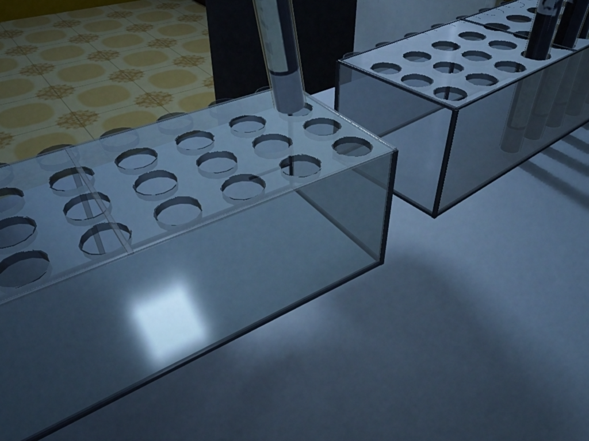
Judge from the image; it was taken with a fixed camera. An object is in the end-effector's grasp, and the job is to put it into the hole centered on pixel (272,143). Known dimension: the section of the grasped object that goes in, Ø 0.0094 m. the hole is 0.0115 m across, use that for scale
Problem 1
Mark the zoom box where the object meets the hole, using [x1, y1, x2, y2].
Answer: [130, 0, 390, 260]
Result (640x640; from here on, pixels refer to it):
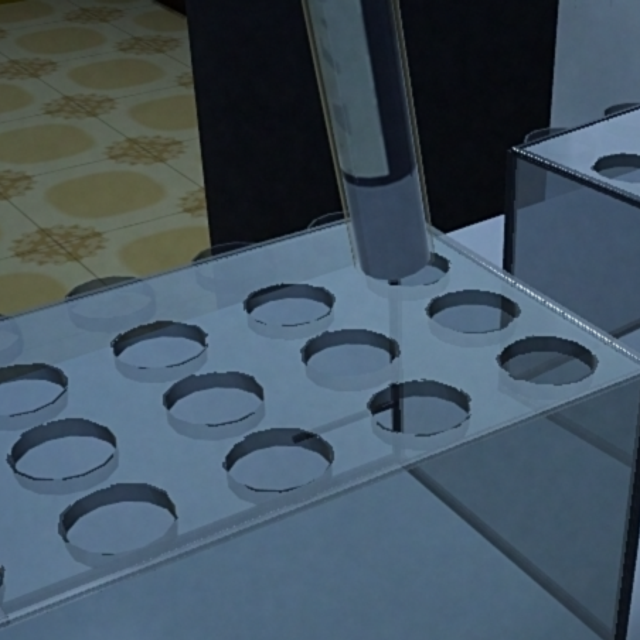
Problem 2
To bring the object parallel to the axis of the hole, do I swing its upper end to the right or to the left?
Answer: right
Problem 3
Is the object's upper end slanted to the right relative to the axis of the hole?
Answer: no
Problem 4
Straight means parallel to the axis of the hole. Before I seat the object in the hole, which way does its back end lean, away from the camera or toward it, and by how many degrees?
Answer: Toward the camera, by 7 degrees.
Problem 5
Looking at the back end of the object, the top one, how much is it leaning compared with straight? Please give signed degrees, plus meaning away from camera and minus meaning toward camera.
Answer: -7°
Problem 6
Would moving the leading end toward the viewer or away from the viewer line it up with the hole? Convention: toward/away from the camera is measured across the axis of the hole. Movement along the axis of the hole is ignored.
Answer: away
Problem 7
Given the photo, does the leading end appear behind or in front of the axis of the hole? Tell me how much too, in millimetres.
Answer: 2 mm in front
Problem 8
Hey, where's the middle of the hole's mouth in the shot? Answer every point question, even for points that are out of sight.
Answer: (350, 352)
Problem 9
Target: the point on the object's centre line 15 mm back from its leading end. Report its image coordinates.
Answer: (374, 141)
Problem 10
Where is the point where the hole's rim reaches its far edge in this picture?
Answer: (350, 329)
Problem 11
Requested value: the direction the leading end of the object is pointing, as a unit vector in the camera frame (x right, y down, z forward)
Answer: [0.14, 0.70, 0.70]
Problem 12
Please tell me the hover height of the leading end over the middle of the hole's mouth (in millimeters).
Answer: 13
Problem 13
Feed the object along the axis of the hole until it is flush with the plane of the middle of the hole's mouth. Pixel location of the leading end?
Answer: (395, 359)
